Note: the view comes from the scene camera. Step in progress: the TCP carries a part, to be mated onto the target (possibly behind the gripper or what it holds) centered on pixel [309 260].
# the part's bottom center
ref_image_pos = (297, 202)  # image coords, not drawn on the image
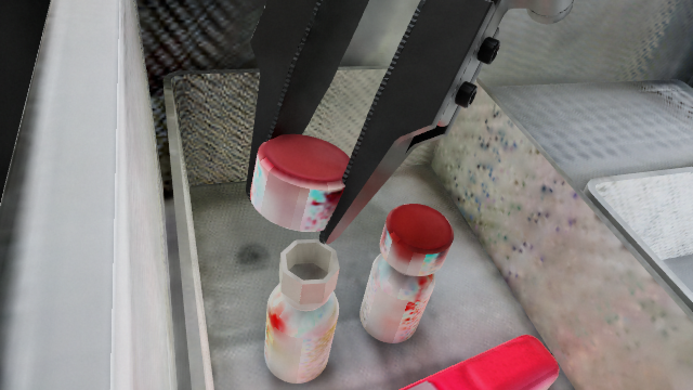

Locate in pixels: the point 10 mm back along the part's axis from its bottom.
(306, 167)

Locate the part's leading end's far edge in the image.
(300, 178)

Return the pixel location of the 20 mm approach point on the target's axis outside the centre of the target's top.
(316, 212)

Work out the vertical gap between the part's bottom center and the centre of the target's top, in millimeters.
30.8

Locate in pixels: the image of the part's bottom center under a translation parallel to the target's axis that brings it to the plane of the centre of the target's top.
(289, 281)

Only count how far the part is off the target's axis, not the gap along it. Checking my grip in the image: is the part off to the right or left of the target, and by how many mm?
Left, 5.2 mm

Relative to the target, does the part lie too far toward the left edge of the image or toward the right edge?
It lies too far toward the left edge.

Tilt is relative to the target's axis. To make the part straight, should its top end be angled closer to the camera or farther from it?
It should be angled closer to the camera.

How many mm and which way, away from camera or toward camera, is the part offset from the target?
8.4 mm toward the camera.

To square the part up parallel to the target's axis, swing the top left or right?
left

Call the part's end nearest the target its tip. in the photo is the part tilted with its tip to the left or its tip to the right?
left
